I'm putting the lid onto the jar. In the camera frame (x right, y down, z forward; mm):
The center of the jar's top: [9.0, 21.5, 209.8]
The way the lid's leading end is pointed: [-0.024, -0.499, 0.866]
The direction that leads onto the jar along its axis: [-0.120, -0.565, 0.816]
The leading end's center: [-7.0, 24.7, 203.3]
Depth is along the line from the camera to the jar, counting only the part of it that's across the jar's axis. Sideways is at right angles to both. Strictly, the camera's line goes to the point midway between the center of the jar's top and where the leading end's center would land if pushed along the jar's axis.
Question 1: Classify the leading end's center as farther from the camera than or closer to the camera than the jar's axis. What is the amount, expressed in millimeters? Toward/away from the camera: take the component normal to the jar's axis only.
3.4 mm closer

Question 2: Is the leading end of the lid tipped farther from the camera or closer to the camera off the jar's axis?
Farther

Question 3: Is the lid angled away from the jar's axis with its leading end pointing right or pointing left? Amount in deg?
5° right

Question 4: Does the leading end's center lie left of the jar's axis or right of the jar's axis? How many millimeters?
16.5 mm left
